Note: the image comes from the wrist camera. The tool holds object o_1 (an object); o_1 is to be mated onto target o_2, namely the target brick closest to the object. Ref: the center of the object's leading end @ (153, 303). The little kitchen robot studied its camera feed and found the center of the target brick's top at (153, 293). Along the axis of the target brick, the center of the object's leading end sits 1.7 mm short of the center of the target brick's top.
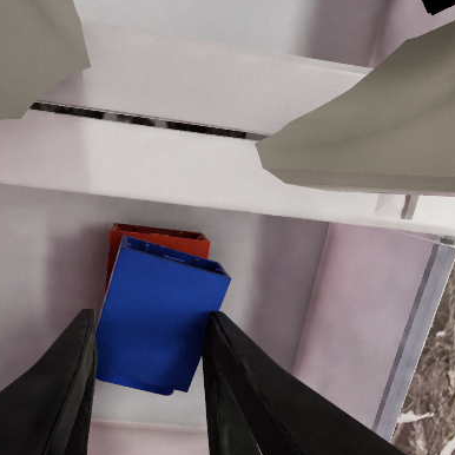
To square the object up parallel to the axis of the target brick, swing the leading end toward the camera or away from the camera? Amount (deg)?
2 degrees away

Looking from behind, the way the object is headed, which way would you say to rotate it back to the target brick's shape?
Counterclockwise.

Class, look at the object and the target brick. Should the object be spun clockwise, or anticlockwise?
anticlockwise

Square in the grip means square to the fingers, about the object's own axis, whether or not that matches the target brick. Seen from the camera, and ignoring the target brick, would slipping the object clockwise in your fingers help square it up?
No

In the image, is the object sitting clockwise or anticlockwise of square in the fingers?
clockwise

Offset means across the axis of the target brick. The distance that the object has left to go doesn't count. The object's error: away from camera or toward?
Away from the camera.

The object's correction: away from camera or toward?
Toward the camera.

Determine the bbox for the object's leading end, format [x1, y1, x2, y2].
[91, 234, 219, 365]

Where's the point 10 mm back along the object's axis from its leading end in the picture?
(155, 316)

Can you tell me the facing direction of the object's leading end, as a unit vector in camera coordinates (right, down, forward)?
[-0.06, -0.30, 0.95]

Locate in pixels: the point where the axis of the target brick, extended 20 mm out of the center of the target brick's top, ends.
(156, 317)

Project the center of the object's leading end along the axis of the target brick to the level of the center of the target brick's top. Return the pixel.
(153, 301)

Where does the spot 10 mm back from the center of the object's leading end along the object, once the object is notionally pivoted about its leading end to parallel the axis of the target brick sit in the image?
(155, 315)
